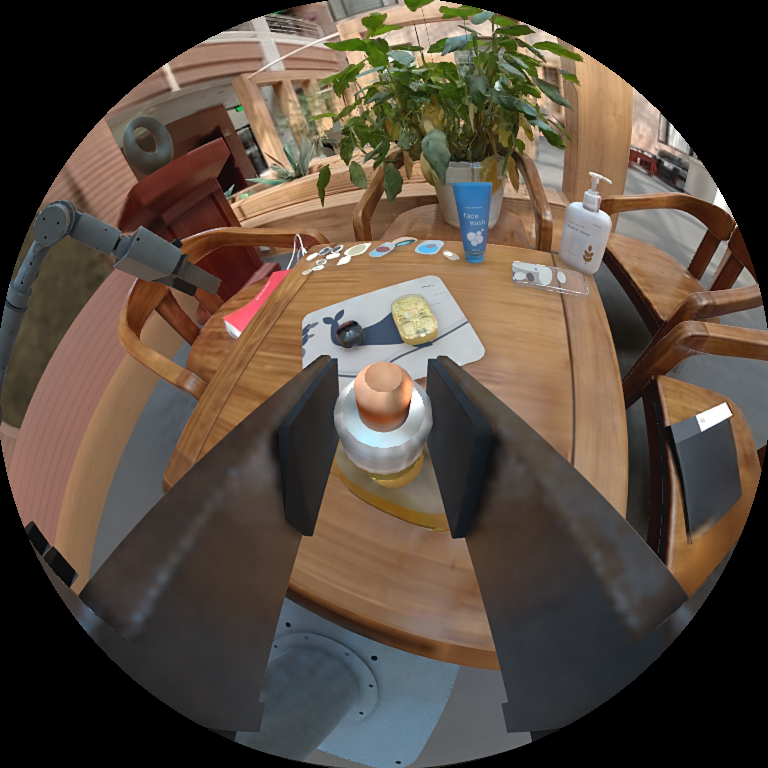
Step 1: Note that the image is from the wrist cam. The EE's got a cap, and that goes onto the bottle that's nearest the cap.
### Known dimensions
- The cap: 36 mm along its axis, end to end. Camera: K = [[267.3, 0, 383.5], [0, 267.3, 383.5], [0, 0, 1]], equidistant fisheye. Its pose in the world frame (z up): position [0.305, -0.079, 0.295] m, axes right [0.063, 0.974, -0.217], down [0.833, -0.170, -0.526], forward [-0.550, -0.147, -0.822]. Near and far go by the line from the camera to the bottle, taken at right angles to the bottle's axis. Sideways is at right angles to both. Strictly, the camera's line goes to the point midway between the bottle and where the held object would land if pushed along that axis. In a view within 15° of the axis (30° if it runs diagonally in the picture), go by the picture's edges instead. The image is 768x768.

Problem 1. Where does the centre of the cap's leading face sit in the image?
(383, 433)
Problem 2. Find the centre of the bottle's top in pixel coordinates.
(387, 448)
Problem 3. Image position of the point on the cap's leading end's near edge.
(405, 469)
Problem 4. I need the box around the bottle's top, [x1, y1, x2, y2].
[355, 418, 420, 480]
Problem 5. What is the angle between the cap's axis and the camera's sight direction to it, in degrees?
23
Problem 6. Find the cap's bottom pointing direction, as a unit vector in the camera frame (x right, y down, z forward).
[0.00, 0.55, 0.84]
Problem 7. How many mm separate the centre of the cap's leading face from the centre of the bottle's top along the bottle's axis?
6 mm
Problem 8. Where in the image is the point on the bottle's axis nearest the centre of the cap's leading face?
(383, 443)
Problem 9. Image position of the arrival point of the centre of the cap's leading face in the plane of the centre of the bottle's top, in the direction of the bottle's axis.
(386, 438)
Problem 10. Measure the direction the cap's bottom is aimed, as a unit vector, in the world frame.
[0.00, -0.22, -0.98]
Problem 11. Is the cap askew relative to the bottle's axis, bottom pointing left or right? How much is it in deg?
11° left
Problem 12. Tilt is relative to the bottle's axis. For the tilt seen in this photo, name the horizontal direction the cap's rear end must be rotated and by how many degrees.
Left, 11°
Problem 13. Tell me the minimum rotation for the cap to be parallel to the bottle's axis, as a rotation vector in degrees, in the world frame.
[13, 0, 0]
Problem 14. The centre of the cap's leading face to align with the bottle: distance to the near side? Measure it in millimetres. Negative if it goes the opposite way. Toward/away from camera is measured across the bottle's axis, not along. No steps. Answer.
3
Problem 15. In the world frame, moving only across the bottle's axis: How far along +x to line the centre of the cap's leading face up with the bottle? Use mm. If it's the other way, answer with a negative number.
4
